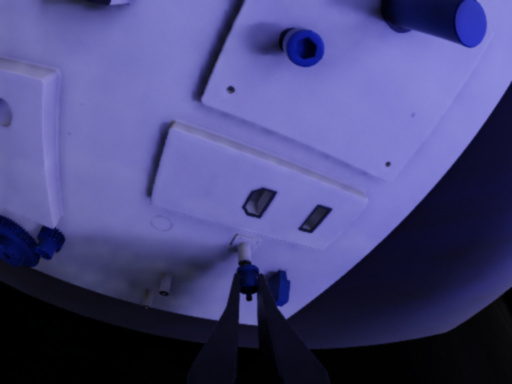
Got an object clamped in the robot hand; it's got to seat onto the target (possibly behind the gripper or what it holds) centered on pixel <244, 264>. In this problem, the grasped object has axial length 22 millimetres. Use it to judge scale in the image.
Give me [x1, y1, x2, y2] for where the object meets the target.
[190, 220, 290, 320]
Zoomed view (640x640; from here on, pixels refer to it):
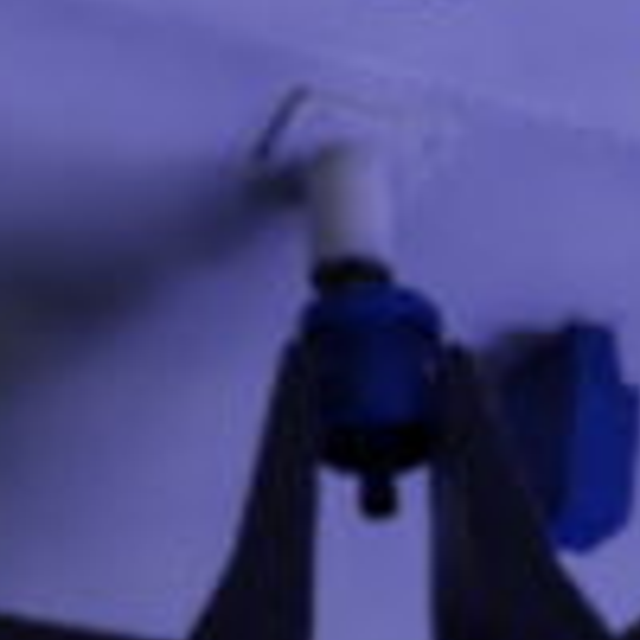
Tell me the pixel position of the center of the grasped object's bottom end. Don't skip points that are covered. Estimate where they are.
(369, 319)
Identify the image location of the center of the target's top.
(350, 282)
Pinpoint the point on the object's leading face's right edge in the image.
(442, 317)
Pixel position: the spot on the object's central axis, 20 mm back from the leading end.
(375, 494)
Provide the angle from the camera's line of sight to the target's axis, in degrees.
56°
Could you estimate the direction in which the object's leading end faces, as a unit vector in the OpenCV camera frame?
[-0.05, -0.64, 0.77]
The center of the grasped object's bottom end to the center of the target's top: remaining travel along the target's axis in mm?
2.2 mm
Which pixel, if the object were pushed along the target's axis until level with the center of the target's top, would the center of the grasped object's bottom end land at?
(368, 301)
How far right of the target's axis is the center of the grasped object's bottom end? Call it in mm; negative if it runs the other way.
+1.7
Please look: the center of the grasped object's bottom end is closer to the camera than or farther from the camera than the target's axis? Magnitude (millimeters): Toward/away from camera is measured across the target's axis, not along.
farther, 3.7 mm
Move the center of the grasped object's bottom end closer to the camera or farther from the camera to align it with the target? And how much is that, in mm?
closer, 3.7 mm
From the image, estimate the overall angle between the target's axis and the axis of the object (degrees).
1°
